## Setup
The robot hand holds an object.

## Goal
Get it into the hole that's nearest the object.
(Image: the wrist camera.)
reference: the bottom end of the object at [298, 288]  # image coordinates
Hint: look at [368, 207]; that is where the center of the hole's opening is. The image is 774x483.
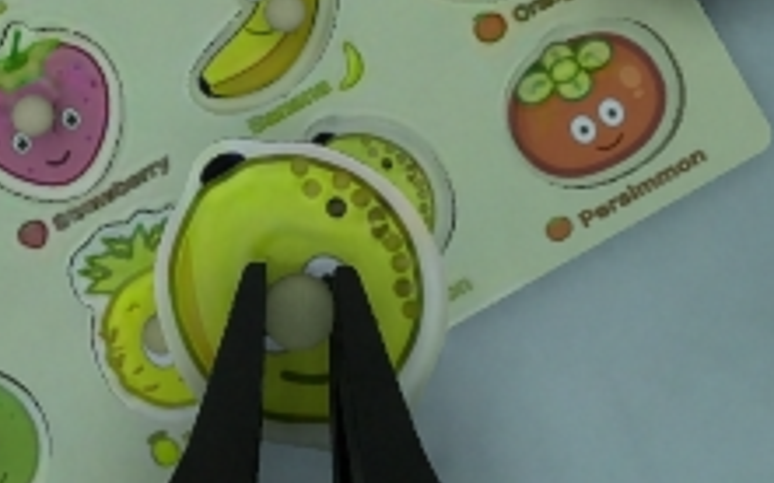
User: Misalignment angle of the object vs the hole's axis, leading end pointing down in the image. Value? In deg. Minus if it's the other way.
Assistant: 4
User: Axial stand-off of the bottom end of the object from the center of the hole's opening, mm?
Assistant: Unclear from nearly end-on: probably 83 to 107 mm. A side view would help.
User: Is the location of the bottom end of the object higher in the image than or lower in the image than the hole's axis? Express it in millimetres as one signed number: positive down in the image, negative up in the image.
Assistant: -7.9
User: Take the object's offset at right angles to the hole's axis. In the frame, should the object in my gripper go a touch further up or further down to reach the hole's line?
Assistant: down
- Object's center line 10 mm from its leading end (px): [300, 305]
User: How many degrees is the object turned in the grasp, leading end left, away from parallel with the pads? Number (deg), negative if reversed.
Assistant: 0
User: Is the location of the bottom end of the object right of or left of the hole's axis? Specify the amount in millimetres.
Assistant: 22.6 mm left
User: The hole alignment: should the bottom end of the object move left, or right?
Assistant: Right
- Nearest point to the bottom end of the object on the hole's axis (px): [428, 334]
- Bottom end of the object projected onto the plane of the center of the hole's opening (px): [291, 180]
